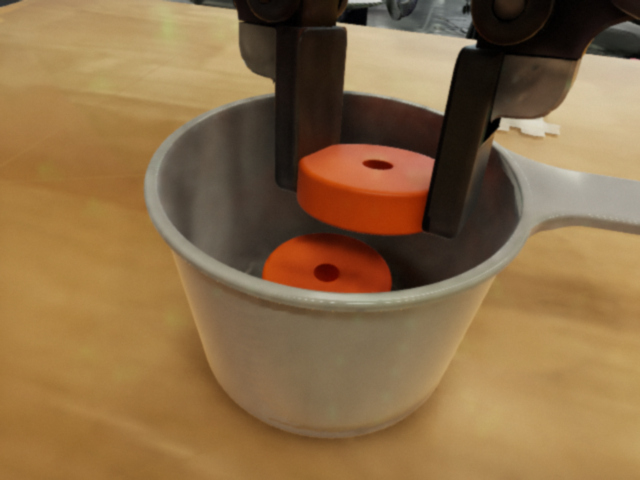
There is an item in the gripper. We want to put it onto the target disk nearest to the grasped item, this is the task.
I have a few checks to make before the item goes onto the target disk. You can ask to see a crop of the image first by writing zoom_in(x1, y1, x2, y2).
zoom_in(200, 70, 530, 400)
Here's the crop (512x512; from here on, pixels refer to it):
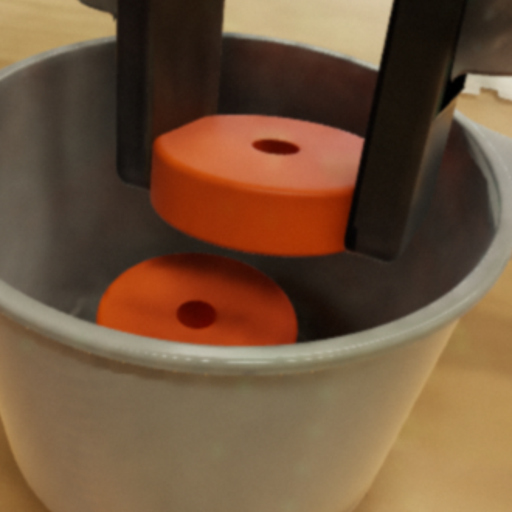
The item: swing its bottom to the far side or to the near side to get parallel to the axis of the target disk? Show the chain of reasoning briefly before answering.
Bottom at [265, 206]
10 mm back along its center line: [273, 146]
If it were straight, that would be at [272, 153]
The difference has a component of 7.8 px to the far side
At about 3.41 px/mm, that's 7.8 / 3.41 = 2.3 mm
Its tail end leans asin(2.3 / 10) = 13° that way, so its bottom points to the near side
Answer: far side
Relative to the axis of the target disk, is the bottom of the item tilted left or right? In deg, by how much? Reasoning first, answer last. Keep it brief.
Bottom at [265, 206]
10 mm back along its center line: [273, 146]
If it were straight, that would be at [272, 153]
The difference has a component of 0.3 px right
At about 6.61 px/mm, that's 0.3 / 6.61 = 0.0 mm
Its tail end leans asin(0.0 / 10) = 0° that way
Answer: 0°
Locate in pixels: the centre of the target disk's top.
[197, 314]
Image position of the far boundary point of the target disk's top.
[206, 250]
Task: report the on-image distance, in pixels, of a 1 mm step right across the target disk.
5.5
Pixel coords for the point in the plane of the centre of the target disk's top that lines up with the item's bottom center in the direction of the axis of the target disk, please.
[249, 317]
